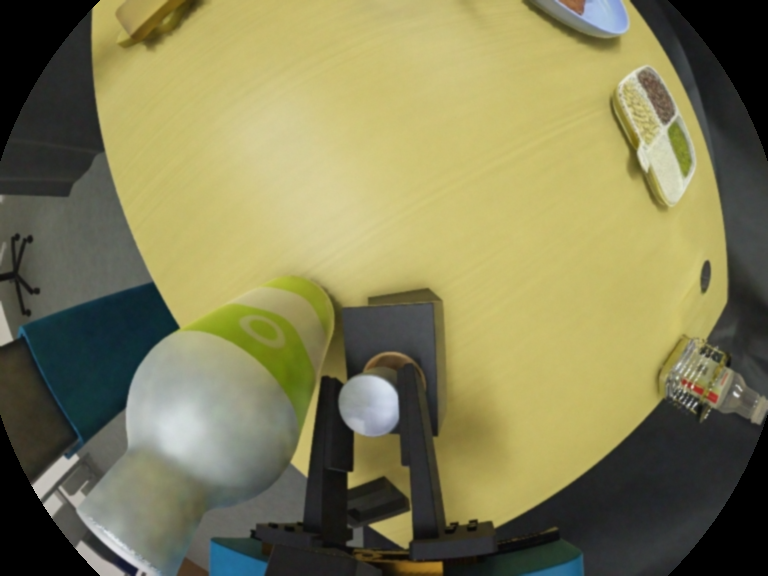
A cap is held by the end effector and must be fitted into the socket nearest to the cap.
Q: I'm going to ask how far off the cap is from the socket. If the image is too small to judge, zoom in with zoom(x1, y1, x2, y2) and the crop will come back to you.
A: zoom(350, 320, 460, 430)
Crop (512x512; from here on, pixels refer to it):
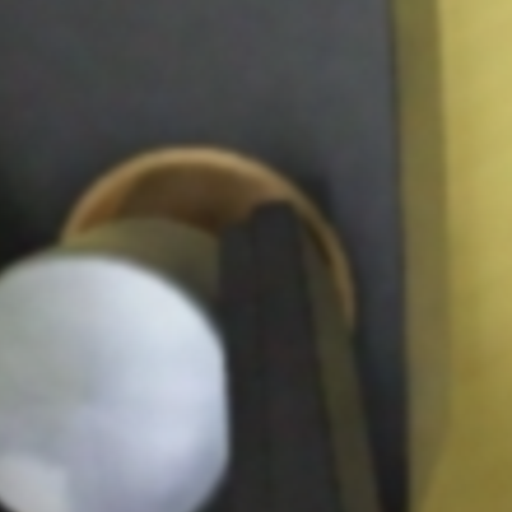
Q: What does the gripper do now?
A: Tilt the cap's tail end 5° left and 6° toward the bottom of the picture, pivoting on its leading end. Move the cap 1.8 mm right and 2.2 mm toward the top of the picture. Then push it straight in.
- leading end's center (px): (150,348)
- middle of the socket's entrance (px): (198,300)
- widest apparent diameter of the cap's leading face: 269 px
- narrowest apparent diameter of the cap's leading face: 250 px
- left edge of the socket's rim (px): (65,285)
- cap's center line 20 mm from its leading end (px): (94,398)
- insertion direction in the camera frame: [0.34, 0.03, 0.94]
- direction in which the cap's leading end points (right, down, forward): [0.25, 0.13, 0.96]
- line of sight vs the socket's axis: 25°
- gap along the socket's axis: 11.1 mm
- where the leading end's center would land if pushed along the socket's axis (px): (183,316)
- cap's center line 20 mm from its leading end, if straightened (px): (76,416)
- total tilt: 8°
